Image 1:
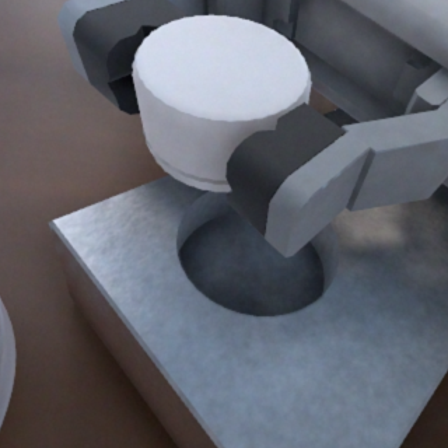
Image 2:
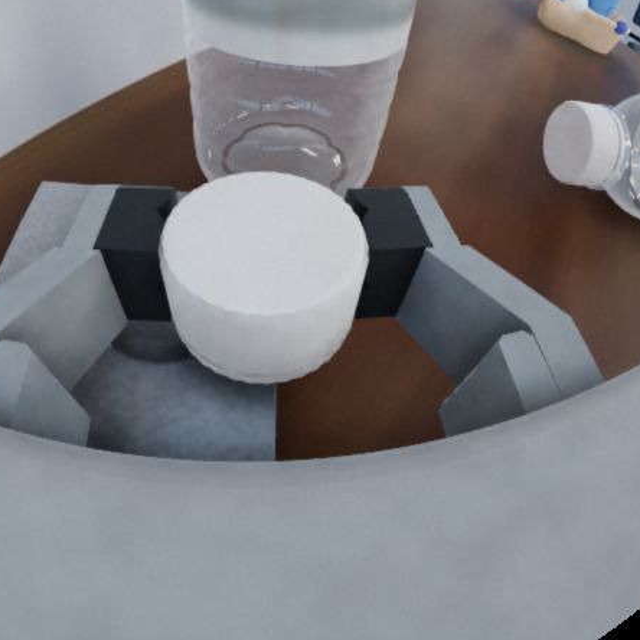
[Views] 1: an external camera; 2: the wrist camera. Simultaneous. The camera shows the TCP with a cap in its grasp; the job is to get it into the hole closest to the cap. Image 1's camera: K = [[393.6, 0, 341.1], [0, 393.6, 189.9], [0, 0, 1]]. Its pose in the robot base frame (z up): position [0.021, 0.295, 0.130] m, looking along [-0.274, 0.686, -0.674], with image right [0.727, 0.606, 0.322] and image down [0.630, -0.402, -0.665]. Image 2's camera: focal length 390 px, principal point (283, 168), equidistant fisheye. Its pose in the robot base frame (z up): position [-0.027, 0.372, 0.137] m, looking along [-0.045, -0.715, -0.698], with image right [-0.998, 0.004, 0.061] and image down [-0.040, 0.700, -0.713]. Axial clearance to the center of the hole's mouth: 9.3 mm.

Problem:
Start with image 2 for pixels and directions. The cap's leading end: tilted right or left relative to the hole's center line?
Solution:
Left

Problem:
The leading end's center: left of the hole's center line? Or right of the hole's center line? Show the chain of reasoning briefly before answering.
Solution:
Leading end at (262, 304), hole at (160, 288)
Gap along the axis ≈ 9.3 mm
Pushed straight in, it lands at (261, 324)
Its miss has a component of 90.8 px right
Scale that way ≈ 4.98 px/mm
Offset = 90.8 / 4.98 = 18.2 mm
So: Right

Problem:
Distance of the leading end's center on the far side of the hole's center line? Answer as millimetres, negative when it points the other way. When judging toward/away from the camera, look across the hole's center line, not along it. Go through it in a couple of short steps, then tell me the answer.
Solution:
Image 2: leading end at (262, 304), hole at (160, 288)
Image 1: leading end at (227, 133), hole at (263, 240)
Let g be the gap along the axis, d the offset away from image 2's camera, and s the offset to the right in image 2
s ≈ 18.2 mm
In image 2 it looks -9.2 mm out along the axis: 0.51 g + 0.84 d - 0.19 s = -9.2
In image 1 it looks 19.2 mm out along the axis: 0.6 g - 0.77 d + 0.22 s = 19.2
Solving: g = 9.3 mm, d = -12.5 mm
So: -12.5

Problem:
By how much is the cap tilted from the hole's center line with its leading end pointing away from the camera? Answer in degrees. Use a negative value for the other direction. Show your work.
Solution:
If it were straight, the cap would be seen about 26° from end-on
It's seen about 35° from end-on
Its back end leans 35 - 26 = 9° farther from the camera, so its leading end points closer to the camera
So: -9
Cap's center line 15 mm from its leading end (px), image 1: (227, 76)
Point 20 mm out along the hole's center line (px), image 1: (286, 170)
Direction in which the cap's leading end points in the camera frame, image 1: [-0.22, 0.58, 0.78]
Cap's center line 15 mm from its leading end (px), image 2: (263, 244)
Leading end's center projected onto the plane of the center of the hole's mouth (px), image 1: (222, 164)

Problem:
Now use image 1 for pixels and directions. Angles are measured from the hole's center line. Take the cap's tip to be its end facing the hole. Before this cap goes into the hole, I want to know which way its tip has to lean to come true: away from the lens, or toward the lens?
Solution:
Toward the lens

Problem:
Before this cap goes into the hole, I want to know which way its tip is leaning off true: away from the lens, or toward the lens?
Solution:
Away from the lens

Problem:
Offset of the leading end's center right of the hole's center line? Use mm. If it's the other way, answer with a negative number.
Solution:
-11.9
